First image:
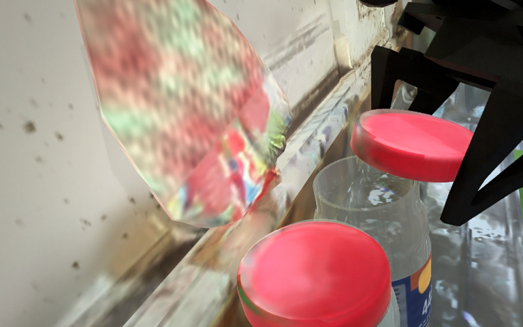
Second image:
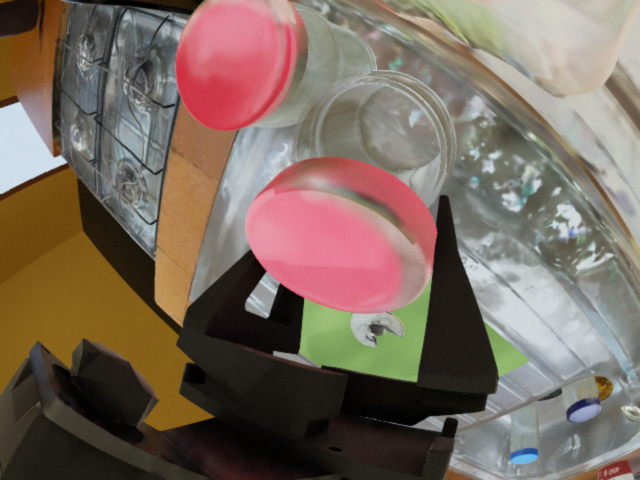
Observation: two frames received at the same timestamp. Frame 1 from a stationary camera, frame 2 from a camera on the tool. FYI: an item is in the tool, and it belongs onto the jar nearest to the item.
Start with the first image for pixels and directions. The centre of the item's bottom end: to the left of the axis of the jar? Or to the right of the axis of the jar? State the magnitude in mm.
right, 27 mm
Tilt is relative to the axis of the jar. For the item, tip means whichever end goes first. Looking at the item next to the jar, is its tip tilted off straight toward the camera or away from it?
Its tip is tilted off toward the camera.
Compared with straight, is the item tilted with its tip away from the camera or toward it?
It's tilted with its tip toward the camera.
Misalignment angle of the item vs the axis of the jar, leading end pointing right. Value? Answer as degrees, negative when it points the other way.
-16
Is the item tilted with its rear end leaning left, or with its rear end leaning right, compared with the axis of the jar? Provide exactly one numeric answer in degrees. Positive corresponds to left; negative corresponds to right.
-16
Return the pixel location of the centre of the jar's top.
(363, 179)
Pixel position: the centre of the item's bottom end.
(408, 153)
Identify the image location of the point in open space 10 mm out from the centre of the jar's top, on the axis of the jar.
(361, 165)
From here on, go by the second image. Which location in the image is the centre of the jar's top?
(363, 157)
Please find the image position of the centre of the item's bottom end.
(345, 233)
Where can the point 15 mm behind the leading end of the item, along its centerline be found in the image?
(331, 261)
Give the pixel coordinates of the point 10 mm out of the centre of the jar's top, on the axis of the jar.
(356, 163)
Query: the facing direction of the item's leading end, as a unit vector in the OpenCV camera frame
[0.38, -0.69, 0.62]
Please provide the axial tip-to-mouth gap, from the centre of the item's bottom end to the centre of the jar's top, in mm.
13 mm
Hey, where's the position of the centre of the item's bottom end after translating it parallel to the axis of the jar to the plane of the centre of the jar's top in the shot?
(355, 219)
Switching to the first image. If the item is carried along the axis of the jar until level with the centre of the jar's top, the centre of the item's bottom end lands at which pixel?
(409, 171)
